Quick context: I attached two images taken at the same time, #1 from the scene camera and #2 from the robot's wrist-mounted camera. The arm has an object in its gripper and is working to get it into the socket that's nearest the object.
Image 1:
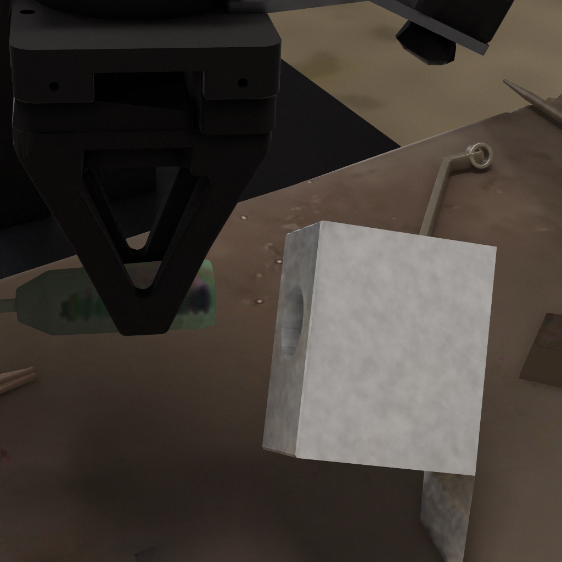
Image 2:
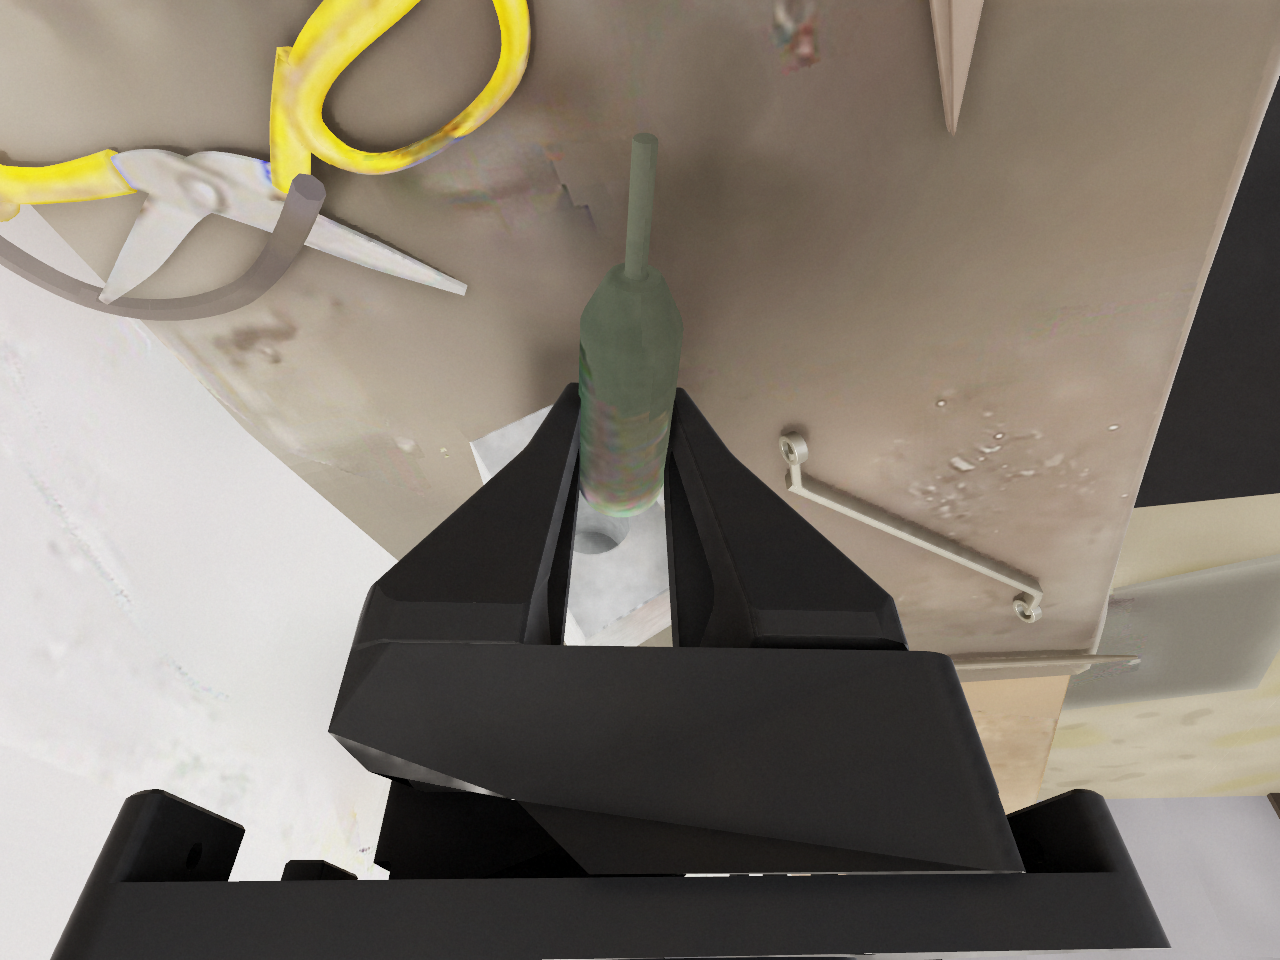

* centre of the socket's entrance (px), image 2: (591, 516)
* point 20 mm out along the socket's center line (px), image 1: (229, 314)
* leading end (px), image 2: (620, 486)
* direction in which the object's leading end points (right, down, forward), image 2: [-0.07, 0.65, 0.76]
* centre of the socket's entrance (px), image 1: (292, 322)
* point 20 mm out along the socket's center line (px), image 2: (592, 485)
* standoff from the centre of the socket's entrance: 25.4 mm
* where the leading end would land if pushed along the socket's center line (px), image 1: (290, 302)
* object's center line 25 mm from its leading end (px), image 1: (131, 297)
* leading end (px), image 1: (212, 292)
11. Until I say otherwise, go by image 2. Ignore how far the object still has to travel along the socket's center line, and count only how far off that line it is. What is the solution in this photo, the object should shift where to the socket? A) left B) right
A
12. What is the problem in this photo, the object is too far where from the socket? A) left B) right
B
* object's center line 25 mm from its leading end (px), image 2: (625, 415)
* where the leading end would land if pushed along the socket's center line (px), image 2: (615, 526)
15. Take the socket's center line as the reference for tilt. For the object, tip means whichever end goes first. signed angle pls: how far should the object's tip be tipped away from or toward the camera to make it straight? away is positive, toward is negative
+13°
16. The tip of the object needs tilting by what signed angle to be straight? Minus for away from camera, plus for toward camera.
-13°
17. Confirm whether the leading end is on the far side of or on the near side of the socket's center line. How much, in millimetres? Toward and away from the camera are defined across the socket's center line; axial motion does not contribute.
near side, 2.7 mm
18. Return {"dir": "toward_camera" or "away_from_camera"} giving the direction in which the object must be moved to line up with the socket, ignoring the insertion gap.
{"dir": "away_from_camera"}
